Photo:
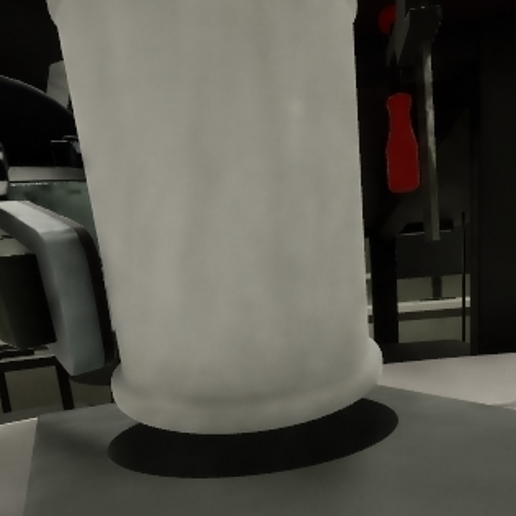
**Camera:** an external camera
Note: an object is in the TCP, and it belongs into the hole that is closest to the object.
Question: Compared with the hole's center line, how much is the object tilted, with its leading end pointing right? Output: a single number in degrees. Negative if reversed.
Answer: 0
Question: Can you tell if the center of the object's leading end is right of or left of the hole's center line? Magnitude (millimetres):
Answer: 0.1 mm left
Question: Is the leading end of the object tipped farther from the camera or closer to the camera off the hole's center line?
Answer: Farther
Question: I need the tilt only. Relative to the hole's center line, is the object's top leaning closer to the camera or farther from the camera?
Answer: Closer
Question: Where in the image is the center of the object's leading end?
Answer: [252, 374]
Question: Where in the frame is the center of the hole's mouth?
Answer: [257, 422]
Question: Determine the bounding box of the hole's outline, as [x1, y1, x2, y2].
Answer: [108, 393, 398, 478]
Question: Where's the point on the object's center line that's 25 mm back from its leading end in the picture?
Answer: [235, 220]
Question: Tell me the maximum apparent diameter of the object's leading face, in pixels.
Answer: 268
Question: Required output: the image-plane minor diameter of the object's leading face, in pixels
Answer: 100
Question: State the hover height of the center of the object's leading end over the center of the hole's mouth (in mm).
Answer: 8.6
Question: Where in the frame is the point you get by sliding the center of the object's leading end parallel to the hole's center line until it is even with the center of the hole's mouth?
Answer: [256, 421]
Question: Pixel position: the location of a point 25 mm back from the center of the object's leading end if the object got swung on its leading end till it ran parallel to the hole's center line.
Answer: [236, 223]
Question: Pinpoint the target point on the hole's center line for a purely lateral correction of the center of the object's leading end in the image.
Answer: [252, 374]
